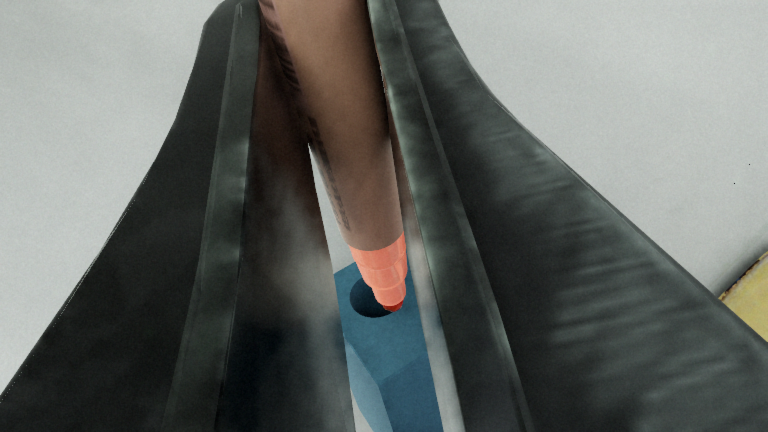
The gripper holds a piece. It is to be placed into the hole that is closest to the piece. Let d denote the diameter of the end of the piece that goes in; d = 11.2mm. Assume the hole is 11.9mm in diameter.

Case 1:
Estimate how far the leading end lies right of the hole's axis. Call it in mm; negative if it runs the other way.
2.8
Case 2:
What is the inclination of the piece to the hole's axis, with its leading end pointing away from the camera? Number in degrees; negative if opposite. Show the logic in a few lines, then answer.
If it were straight, the piece would be seen about 37° from end-on
It's seen about 31° from end-on
Its rear end leans 37 - 31 = 6° towards the camera, so its leading end points away from the camera
Final answer: 6
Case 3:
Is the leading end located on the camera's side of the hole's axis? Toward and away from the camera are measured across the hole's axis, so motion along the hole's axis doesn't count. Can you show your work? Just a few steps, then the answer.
Leading end at [395, 307], hole at [377, 294]
Gap along the axis ≈ 3.1 mm
Pushed straight in, it lands at [397, 316]
Its miss has a component of 27.1 px towards the camera
Scale that way ≈ 3.93 px/mm
Offset = 27.1 / 3.93 = 6.9 mm
Final answer: yes
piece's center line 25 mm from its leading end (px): [375, 230]
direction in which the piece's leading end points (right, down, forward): [0.15, 0.63, 0.76]
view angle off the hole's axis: 38°
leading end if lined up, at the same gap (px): [374, 284]
